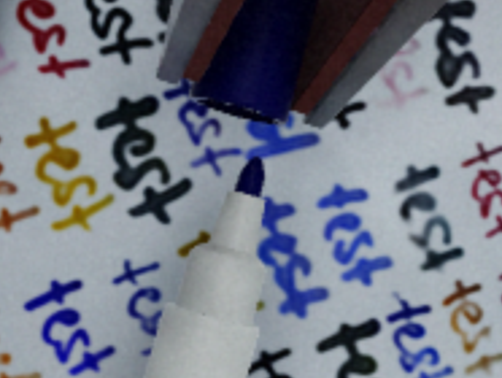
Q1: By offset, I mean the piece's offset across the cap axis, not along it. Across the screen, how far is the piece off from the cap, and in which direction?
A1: 5.1 mm to the right

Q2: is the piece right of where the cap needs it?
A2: yes
